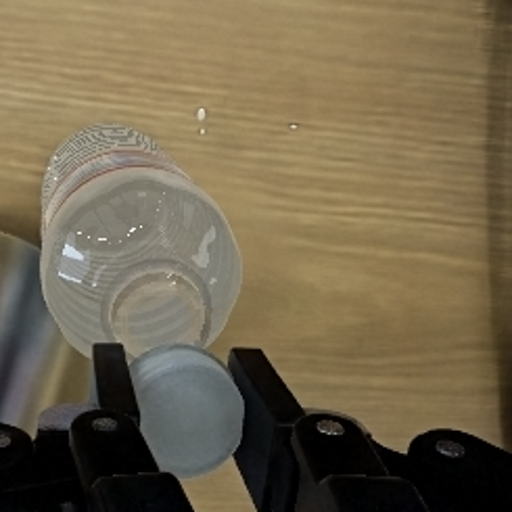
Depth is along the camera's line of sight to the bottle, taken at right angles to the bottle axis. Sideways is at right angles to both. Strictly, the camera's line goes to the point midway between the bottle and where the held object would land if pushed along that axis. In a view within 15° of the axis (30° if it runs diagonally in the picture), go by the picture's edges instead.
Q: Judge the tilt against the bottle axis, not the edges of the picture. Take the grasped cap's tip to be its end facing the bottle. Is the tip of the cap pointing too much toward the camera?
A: No
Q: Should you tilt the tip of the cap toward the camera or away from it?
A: toward
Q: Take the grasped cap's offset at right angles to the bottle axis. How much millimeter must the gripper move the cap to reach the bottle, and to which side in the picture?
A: 3.6 mm to the right
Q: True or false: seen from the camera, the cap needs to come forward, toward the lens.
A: True
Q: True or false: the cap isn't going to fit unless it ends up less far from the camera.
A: True
